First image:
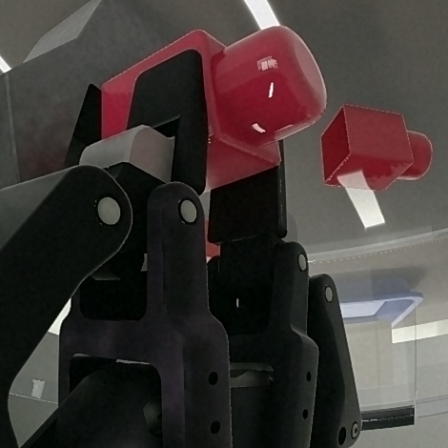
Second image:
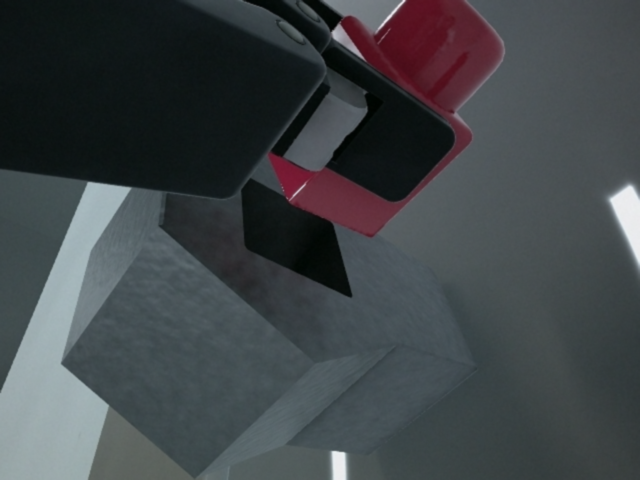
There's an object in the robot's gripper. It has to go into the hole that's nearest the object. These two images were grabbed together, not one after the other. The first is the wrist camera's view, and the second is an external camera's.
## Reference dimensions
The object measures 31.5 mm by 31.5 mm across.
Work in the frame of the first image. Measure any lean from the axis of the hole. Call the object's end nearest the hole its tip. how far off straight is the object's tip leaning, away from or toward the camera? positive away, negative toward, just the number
-2°
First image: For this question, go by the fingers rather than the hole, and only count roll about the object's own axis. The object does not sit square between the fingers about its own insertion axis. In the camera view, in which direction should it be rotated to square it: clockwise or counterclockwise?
Clockwise
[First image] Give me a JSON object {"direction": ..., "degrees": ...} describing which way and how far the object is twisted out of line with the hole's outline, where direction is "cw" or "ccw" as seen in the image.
{"direction": "ccw", "degrees": 15}
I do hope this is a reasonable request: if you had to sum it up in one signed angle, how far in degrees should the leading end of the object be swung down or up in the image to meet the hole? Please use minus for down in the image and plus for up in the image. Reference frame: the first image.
+2°
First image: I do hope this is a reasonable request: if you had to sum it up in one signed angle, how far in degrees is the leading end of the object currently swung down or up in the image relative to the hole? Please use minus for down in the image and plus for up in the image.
-2°
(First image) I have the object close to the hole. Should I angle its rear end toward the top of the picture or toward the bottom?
Bottom
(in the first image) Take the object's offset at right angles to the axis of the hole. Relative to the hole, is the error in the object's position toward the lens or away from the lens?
Toward the lens
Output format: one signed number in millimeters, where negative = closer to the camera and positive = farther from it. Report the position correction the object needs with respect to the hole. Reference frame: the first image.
5.0
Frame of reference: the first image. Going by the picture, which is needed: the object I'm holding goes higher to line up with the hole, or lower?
higher
